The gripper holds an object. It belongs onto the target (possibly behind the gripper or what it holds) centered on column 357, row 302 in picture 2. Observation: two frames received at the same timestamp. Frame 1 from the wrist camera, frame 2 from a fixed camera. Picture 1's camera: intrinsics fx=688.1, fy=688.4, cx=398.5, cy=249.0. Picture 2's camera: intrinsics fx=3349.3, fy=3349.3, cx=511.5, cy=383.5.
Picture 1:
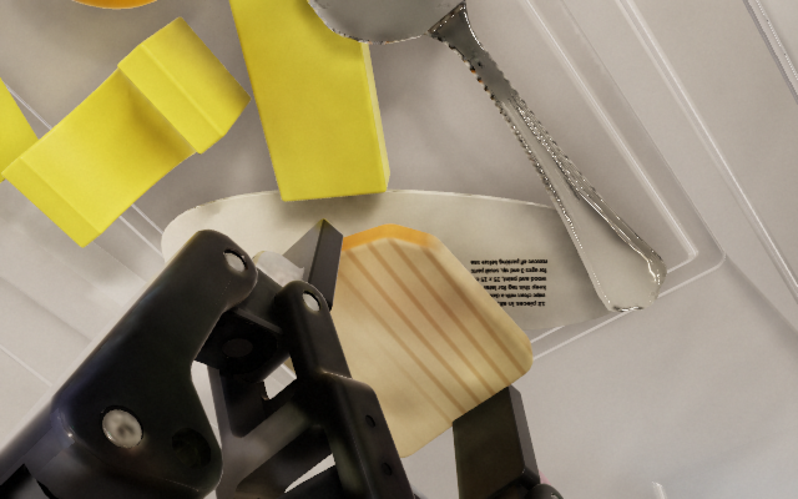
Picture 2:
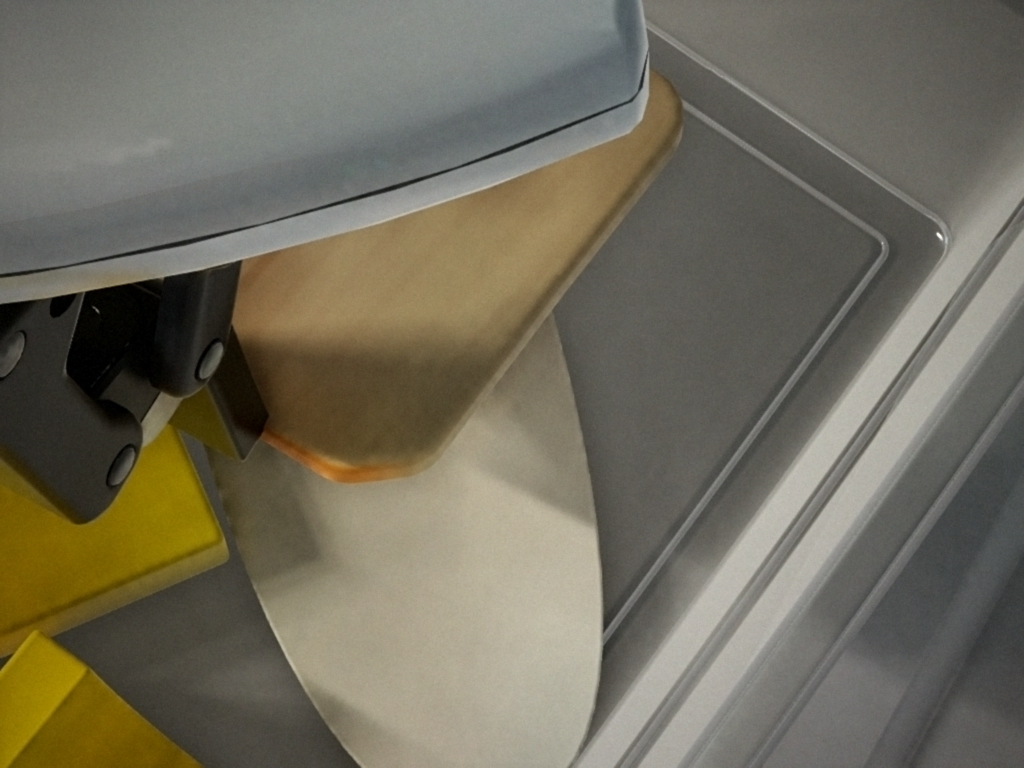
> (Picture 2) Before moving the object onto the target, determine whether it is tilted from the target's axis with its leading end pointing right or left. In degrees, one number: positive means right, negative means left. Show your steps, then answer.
Leading end at (369, 205)
10 mm back along its center line: (366, 178)
If it were straight, that would be at (367, 180)
The difference has a component of 0.3 px left
At about 7.45 px/mm, that's 0.3 / 7.45 = 0.0 mm
Its back end leans asin(0.0 / 10) = 0° that way
Answer: 0

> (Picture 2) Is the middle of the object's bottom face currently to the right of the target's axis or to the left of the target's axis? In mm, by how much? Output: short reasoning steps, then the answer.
Leading end at (369, 205), target at (357, 302)
Gap along the axis ≈ 30.2 mm
Pushed straight on, it lands at (376, 275)
Its miss has a component of 21.7 px right
Scale that way ≈ 6.87 px/mm
Offset = 21.7 / 6.87 = 3.2 mm
Answer: Right, 3.2 mm

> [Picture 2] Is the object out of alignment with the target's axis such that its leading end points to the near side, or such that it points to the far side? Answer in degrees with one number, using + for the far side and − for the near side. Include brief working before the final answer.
If it were straight, the object would be seen about 20° from end-on
It's seen about 21° from end-on
Its back end leans 21 - 20 = 1° to the far side, so its leading end points to the near side
Answer: -1

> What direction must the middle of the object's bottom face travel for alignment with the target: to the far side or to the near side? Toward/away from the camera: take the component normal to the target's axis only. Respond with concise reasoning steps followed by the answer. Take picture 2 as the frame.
Picture 2: leading end at (369, 205), target at (357, 302)
Picture 1: leading end at (395, 333), target at (393, 265)
Let g be the gap along the axis, d the offset away from picture 2's camera, and s the offset to the right in picture 2
s ≈ 3.2 mm
In picture 2 it looks 13.0 mm out along the axis: 0.31 g + 0.95 d - 0.01 s = 13.0
In picture 1 it looks 19.5 mm out along the axis: 0.56 g + 0.01 d + 0.83 s = 19.5
Solving: g = 30.0 mm, d = 3.9 mm
Answer: Near side
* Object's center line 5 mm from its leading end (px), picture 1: (393, 344)
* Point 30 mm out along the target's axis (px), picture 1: (383, 322)
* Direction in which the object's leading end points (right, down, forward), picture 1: [0.07, -0.53, 0.85]
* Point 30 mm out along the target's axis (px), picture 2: (349, 235)
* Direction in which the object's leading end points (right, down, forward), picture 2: [0.00, 0.31, 0.95]
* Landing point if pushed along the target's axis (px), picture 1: (403, 275)
